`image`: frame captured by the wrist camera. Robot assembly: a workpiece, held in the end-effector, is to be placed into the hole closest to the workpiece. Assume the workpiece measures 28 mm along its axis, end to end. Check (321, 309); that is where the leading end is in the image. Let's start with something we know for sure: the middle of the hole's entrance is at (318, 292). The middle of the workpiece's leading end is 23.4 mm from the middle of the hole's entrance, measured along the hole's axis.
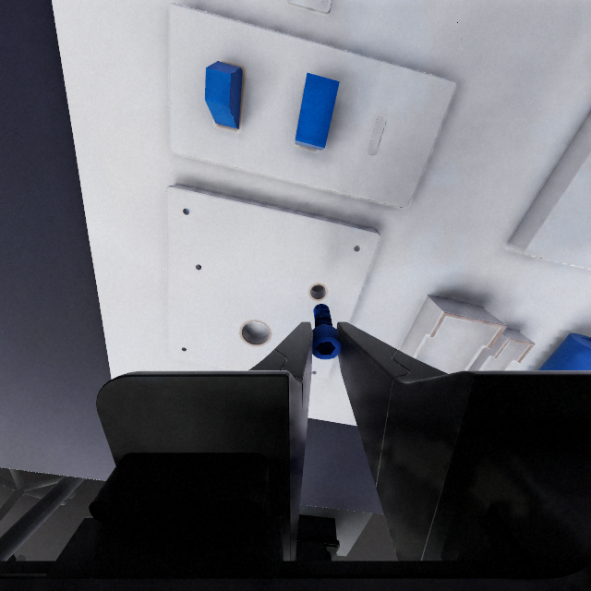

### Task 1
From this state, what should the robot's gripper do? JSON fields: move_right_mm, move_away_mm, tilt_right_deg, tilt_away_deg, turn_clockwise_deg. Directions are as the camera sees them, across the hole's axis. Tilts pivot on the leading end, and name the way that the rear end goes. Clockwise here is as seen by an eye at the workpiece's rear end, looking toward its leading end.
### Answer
{"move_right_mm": -0.4, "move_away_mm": 1.7, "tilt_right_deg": 0, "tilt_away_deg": -3, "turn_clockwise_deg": 0}
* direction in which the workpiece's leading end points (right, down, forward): [0.02, -0.50, 0.87]
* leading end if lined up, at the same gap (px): (320, 312)
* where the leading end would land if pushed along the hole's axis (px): (318, 289)
